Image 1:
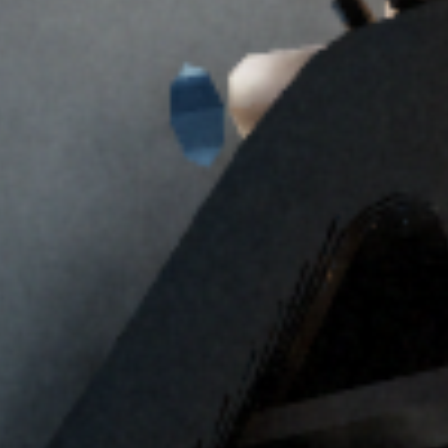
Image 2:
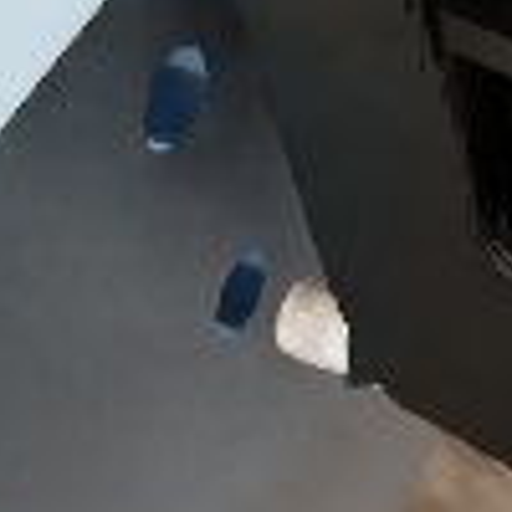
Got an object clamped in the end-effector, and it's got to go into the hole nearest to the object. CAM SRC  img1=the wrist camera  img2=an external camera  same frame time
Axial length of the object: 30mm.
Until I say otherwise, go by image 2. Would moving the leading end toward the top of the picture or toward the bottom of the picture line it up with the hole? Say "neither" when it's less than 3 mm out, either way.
neither

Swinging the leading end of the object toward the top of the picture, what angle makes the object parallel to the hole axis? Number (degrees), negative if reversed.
+3
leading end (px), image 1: [249, 100]
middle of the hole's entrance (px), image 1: [197, 115]
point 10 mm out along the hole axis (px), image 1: [362, 86]
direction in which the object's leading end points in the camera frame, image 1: [-0.85, 0.18, 0.50]
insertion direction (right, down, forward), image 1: [-0.87, 0.21, 0.45]
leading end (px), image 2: [292, 314]
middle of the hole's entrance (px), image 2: [241, 294]
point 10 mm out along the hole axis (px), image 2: [393, 356]
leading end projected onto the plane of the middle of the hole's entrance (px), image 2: [243, 294]
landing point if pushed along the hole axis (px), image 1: [195, 110]

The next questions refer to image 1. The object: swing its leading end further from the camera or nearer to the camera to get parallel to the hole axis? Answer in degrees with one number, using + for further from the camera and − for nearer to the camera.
-3
